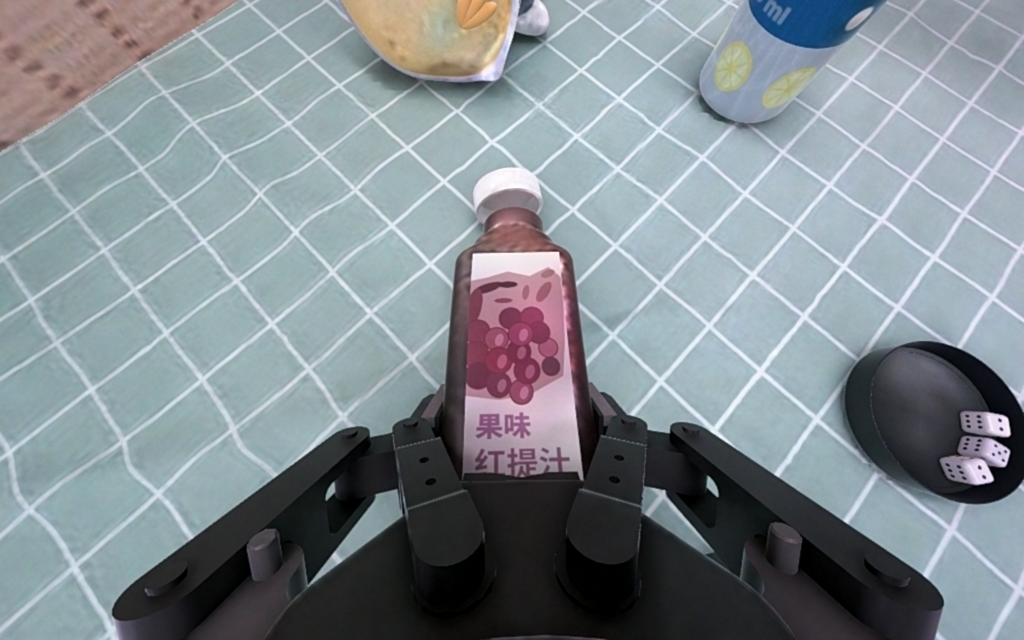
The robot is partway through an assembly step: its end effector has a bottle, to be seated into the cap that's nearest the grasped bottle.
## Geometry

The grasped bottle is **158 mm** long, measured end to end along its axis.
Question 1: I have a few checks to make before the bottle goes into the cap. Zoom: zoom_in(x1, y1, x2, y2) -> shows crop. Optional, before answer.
zoom_in(380, 100, 740, 460)
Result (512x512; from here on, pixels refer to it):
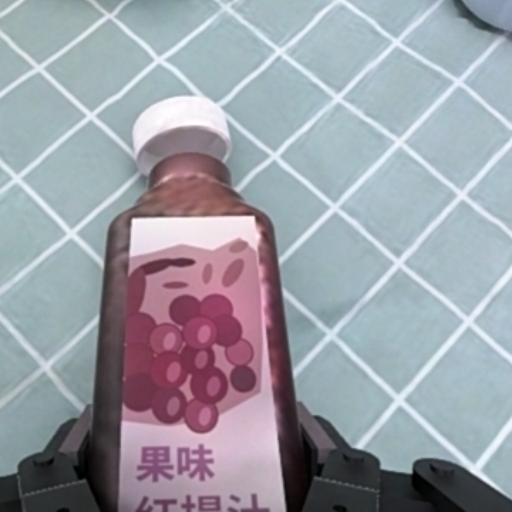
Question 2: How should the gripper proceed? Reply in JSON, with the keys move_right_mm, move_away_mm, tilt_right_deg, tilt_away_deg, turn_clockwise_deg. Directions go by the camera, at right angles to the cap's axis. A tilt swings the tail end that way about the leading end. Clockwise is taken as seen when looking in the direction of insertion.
{"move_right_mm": -0.3, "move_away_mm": -3.0, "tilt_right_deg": 6, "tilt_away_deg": 15, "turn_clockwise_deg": 0}
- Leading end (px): (189, 184)
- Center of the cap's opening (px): (184, 156)
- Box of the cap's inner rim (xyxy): [141, 128, 227, 180]
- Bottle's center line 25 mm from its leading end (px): (191, 232)
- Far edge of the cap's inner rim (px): (188, 179)
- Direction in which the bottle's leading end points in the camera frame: [-0.02, -0.89, 0.46]
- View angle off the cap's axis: 57.4°
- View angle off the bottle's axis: 46.4°
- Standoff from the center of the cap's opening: 11.6 mm
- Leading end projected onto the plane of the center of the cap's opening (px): (185, 160)
